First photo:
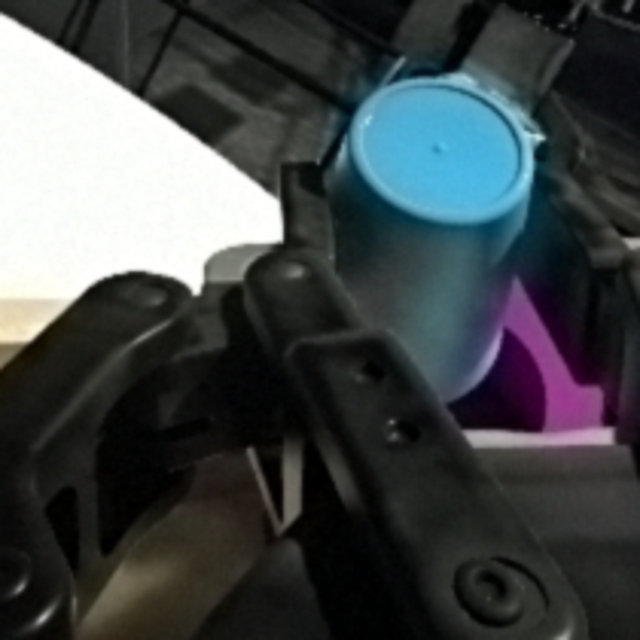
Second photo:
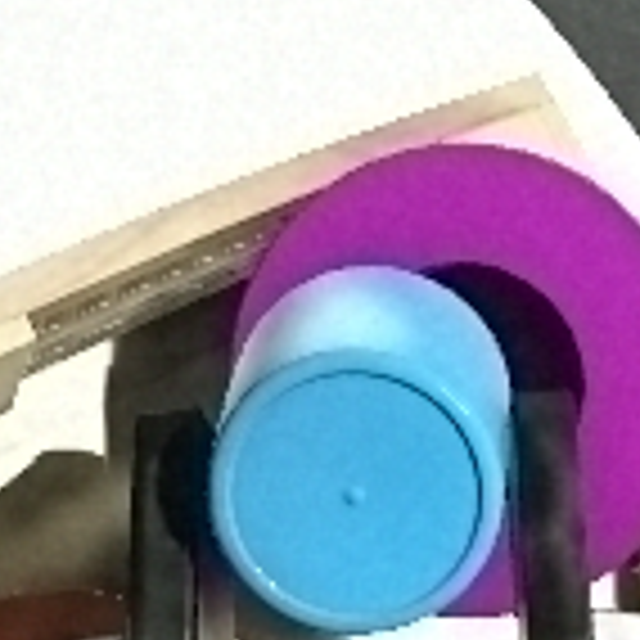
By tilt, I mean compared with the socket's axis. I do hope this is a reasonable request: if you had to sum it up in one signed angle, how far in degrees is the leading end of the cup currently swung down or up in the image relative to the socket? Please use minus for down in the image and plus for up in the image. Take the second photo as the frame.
+3°

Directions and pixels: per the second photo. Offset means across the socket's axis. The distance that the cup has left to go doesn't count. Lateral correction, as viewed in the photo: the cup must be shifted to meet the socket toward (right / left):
Right

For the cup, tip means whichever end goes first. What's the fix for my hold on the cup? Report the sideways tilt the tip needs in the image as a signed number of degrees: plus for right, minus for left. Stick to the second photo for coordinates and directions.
9°

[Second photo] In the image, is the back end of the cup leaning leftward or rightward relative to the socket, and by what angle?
Rightward, 9°
